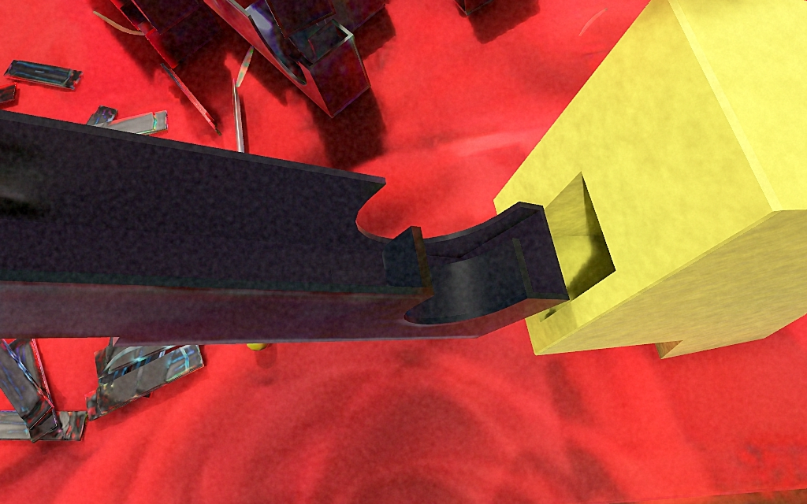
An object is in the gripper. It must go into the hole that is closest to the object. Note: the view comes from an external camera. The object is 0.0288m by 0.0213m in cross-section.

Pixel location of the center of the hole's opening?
(559,251)
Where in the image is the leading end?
(507,275)
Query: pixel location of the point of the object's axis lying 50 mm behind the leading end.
(306,262)
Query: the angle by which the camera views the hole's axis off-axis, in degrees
56°
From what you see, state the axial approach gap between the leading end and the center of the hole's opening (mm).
9 mm
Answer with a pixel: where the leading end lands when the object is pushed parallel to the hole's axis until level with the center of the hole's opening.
(542,273)
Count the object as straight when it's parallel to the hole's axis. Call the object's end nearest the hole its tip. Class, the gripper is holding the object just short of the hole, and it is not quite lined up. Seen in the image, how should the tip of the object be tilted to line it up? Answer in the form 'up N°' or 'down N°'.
up 5°
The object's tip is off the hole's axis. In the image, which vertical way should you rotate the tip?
Up
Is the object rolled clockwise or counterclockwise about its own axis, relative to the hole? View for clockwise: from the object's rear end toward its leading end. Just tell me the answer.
Clockwise
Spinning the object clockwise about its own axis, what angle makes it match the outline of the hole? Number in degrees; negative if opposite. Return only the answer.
-3
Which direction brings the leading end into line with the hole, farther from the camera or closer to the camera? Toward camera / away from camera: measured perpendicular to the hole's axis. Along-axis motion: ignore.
Closer
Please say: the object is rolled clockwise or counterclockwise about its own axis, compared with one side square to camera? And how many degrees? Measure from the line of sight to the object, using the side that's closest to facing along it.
Counterclockwise, 23°
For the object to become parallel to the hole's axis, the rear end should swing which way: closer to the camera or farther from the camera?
Farther
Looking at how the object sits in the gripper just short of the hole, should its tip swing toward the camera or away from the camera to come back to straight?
Its tip should swing 17° toward the camera.
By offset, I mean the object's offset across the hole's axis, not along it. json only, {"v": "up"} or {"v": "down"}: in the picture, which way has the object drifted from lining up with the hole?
{"v": "down"}
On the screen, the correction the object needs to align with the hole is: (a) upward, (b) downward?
(a) upward
